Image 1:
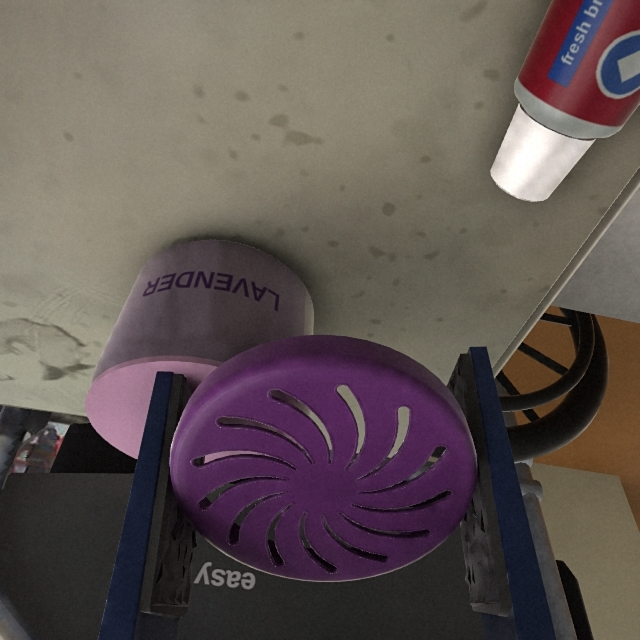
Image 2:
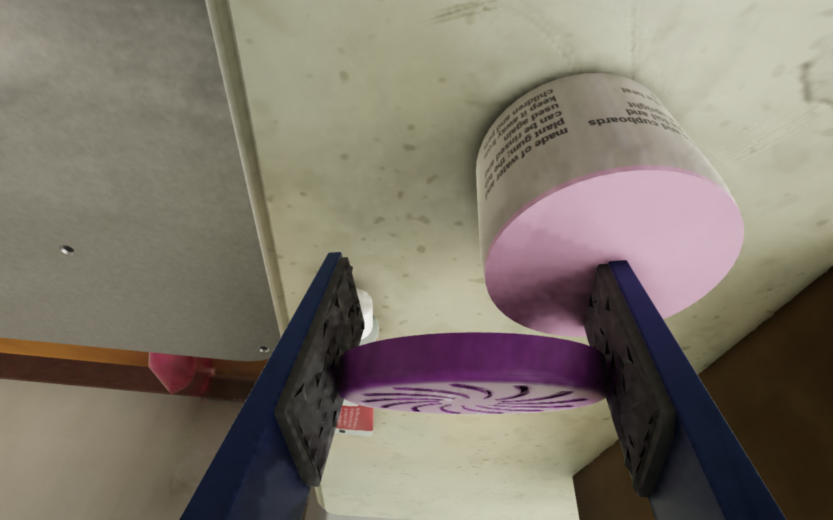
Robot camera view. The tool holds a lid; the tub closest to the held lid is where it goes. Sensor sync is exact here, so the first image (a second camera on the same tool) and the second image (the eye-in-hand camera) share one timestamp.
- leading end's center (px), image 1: (322, 459)
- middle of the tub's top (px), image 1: (198, 428)
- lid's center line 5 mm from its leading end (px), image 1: (322, 477)
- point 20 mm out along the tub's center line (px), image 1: (181, 503)
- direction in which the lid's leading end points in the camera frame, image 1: [0.03, -0.49, 0.87]
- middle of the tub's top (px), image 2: (606, 269)
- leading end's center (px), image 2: (468, 366)
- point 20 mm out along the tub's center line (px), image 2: (631, 342)
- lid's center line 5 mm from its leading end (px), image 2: (469, 387)
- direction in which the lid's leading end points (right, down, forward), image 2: [0.02, -0.91, 0.42]
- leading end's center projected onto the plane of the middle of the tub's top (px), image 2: (465, 314)
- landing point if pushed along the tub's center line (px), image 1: (325, 397)
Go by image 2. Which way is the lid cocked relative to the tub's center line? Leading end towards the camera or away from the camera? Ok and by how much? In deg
18° towards
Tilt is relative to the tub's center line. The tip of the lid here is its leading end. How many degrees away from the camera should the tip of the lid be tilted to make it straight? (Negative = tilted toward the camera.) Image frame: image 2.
18°
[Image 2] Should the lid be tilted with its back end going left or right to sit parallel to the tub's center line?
right
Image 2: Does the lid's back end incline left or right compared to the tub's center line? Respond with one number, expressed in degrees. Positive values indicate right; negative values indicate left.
-4
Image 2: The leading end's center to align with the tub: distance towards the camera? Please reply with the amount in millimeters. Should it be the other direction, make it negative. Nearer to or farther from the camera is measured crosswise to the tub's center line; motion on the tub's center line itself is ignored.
9
